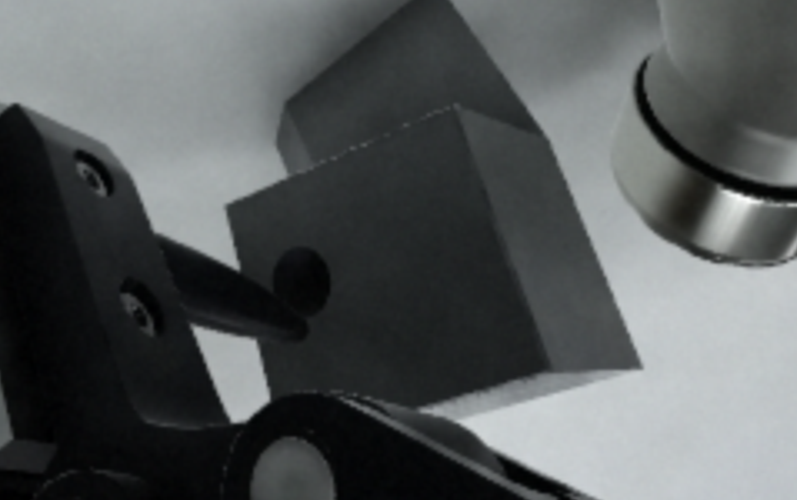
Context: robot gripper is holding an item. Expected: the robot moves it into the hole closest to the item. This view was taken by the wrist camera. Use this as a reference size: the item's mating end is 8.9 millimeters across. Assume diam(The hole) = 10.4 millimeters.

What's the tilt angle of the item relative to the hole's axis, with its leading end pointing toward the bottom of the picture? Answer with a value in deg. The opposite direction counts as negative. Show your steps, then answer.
Leading end at (300, 330)
20 mm back along its center line: (225, 300)
If it were straight, that would be at (219, 328)
The difference has a component of 28.7 px toward the top of the picture
At about 7.97 px/mm, that's 28.7 / 7.97 = 3.6 mm
Its back end leans asin(3.6 / 20) = 10° that way, so its leading end points toward the bottom of the picture
Final answer: +10

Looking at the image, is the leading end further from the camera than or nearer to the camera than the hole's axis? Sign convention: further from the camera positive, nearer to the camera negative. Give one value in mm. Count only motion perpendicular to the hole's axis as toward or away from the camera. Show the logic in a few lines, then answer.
Leading end at (300, 330), hole at (301, 282)
Gap along the axis ≈ 3.5 mm
Pushed straight in, it lands at (312, 330)
Its miss has a component of 11.6 px nearer to the camera
Scale that way ≈ 5.69 px/mm
Offset = 11.6 / 5.69 = 2.0 mm
Final answer: -2.0
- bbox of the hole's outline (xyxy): [272, 246, 330, 318]
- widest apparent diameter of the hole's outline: 72 px
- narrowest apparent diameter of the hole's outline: 58 px
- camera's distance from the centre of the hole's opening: 17.2 cm
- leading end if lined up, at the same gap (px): (288, 281)
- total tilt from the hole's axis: 11 degrees
